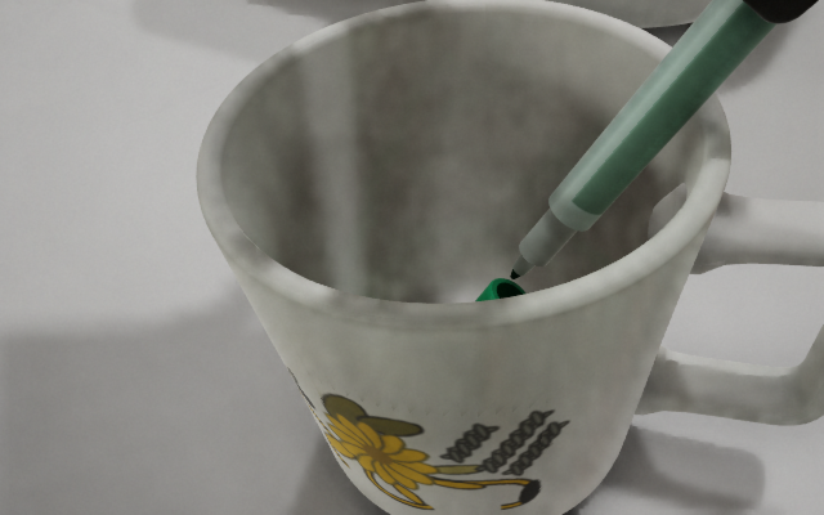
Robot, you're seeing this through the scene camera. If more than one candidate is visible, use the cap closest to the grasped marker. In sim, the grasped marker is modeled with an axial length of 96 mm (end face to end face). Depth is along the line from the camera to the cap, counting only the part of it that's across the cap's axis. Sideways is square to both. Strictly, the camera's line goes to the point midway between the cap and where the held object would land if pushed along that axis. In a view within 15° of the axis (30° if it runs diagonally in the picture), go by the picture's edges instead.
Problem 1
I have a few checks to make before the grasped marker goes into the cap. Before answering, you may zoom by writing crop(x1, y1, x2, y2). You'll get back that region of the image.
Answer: crop(440, 170, 600, 330)
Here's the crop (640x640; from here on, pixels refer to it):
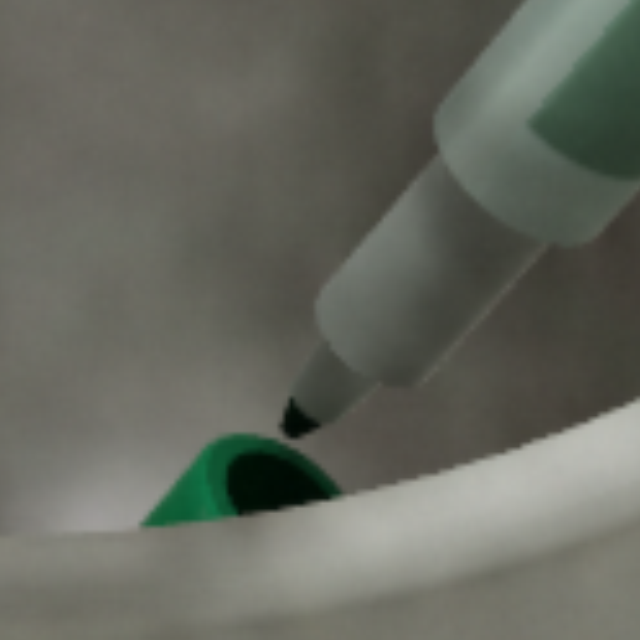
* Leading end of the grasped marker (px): (286, 435)
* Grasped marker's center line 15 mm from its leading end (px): (445, 253)
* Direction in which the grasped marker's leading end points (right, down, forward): [-0.45, 0.62, 0.64]
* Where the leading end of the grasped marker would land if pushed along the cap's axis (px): (265, 459)
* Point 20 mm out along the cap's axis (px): (502, 257)
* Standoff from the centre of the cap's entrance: 2 mm
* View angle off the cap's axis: 54 degrees
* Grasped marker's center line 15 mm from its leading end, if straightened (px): (446, 248)
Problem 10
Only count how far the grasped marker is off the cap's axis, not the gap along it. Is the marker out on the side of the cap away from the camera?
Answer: Yes
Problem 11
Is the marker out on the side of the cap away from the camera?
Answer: Yes
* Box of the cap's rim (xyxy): [225, 451, 341, 560]
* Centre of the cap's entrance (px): (283, 505)
